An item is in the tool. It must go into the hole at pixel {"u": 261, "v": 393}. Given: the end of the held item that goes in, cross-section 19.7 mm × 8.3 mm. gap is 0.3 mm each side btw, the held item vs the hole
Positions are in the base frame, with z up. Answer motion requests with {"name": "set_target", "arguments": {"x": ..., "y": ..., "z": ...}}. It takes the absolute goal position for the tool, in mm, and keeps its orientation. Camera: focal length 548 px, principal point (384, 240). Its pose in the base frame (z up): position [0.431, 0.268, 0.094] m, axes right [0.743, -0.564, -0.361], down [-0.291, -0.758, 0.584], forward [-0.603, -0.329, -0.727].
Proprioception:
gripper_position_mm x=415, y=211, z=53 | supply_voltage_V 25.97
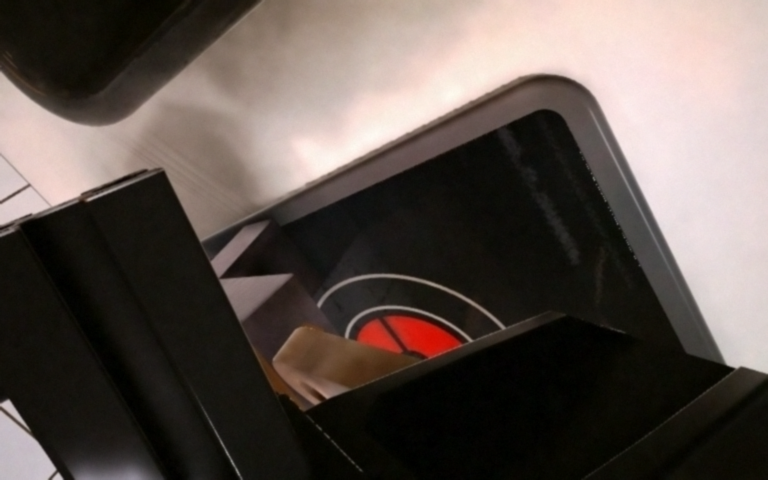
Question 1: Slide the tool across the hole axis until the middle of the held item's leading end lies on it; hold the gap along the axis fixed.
{"name": "set_target", "arguments": {"x": 413, "y": 207, "z": 59}}
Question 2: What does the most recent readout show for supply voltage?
25.97 V
